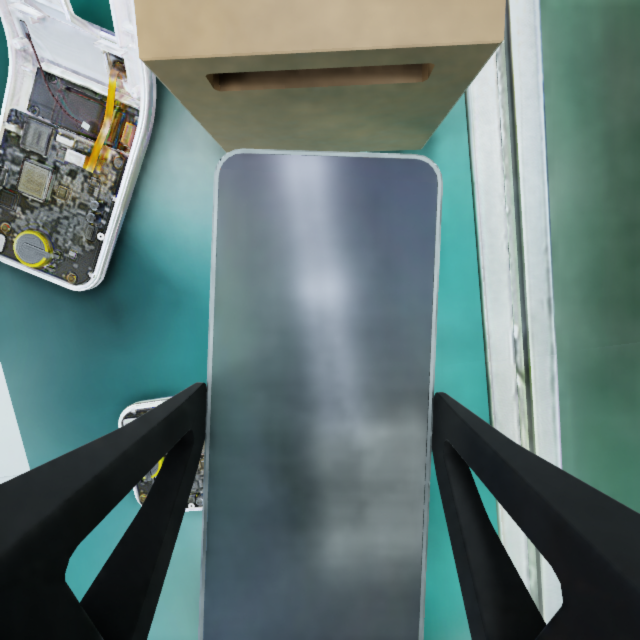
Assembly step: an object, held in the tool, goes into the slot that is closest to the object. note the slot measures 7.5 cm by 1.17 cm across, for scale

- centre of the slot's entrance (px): (319, 78)
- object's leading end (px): (328, 156)
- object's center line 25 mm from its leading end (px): (325, 233)
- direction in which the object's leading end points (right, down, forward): [0.04, -1.00, -0.01]
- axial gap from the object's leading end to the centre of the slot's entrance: 27.7 mm
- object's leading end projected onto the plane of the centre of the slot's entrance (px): (326, 63)
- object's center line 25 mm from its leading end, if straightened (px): (330, 234)
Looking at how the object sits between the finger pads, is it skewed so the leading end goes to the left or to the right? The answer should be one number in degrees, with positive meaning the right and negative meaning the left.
0.1
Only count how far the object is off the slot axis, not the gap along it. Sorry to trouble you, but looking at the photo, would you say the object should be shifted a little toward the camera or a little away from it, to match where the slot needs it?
away
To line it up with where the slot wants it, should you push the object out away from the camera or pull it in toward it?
Push out
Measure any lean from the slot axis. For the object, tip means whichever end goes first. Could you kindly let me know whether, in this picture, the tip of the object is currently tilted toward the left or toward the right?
The tip is tilted toward the right.
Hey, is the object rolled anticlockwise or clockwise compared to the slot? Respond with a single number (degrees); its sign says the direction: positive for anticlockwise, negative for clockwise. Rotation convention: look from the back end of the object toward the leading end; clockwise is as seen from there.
-1.1
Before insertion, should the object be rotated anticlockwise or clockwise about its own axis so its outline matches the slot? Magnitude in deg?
1.1° anticlockwise
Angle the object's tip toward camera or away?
toward
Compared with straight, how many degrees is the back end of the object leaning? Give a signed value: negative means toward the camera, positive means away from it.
-7.6°
